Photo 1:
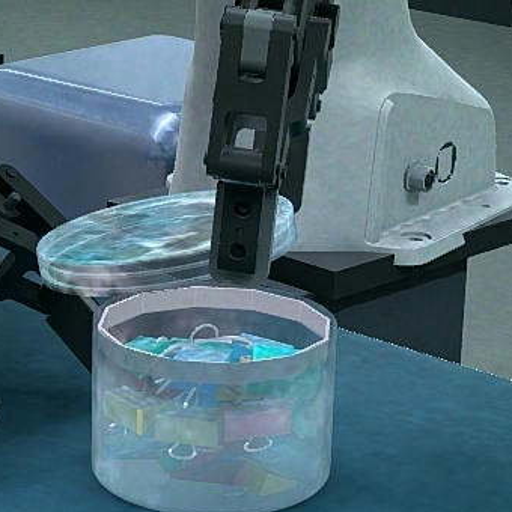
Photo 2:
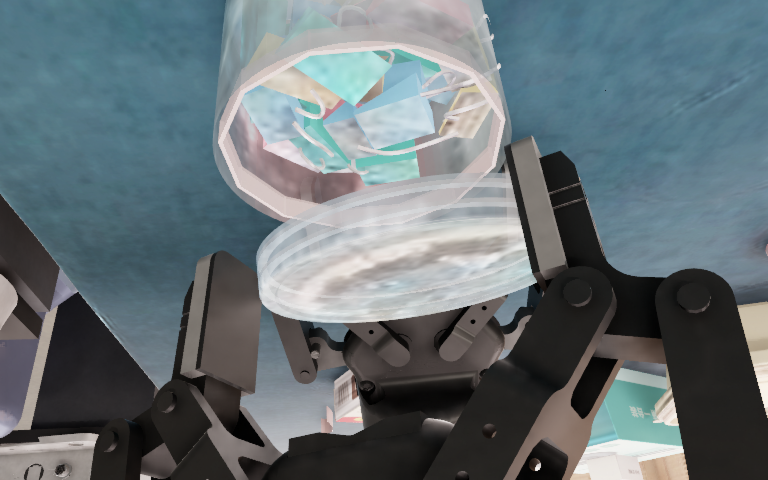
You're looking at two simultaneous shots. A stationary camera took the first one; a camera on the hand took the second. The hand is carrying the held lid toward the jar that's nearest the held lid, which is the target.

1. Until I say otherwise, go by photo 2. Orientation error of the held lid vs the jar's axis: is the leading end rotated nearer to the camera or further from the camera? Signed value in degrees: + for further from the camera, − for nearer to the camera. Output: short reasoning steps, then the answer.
If it were straight, the held lid would be seen about 61° from end-on
It's seen about 71° from end-on
Its back end leans 71 - 61 = 10° further from the camera, so its leading end points nearer to the camera
Answer: -10

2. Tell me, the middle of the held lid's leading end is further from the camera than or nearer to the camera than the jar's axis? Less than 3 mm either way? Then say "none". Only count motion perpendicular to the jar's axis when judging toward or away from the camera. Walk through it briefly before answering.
Photo 2: leading end at (414, 246), jar at (364, 155)
Photo 1: leading end at (169, 255), jar at (215, 323)
Let g be the gap along the axis, d the offset away from photo 2's camera, and s the offset to the right in photo 2
s ≈ 13.6 mm
In photo 2 it looks 30.5 mm out along the axis: 0.78 g + 0.62 d - 0.03 s = 30.5
In photo 1 it looks -18.6 mm across the axis (right is positive): -0.84 d - 0.54 s = -18.6
Solving: g = 29.0 mm, d = 13.4 mm
Answer: Further

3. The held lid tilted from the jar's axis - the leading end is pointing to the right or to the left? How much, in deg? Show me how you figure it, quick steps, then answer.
Leading end at (414, 246)
10 mm back along its center line: (419, 274)
If it were straight, that would be at (417, 273)
The difference has a component of 2.2 px to the right
At about 3.13 px/mm, that's 2.2 / 3.13 = 0.7 mm
Its back end leans asin(0.7 / 10) = 4° that way, so its leading end points to the left
Answer: 4° left

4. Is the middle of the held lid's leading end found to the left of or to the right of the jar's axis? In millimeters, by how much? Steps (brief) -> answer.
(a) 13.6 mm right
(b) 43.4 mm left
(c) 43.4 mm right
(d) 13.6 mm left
Leading end at (414, 246), jar at (364, 155)
Gap along the axis ≈ 28.9 mm
Pushed straight on, it lands at (405, 174)
Its miss has a component of 39.6 px to the right
Scale that way ≈ 2.92 px/mm
Offset = 39.6 / 2.92 = 13.6 mm
Answer: a
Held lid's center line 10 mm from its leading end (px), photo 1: (165, 231)
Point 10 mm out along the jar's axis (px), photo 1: (215, 299)
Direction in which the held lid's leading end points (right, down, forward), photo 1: [0.15, 0.95, 0.28]
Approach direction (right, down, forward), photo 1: [-0.03, 0.95, 0.32]
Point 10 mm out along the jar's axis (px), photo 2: (366, 179)
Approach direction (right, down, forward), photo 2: [-0.07, -0.86, 0.50]
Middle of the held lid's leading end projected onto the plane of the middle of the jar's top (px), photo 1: (168, 325)

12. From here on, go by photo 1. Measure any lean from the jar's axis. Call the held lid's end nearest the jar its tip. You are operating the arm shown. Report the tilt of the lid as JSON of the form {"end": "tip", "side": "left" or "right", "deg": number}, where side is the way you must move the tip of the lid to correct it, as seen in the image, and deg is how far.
{"end": "tip", "side": "left", "deg": 11}

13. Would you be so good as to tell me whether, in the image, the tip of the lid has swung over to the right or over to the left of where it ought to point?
It has swung 11° over to the right.
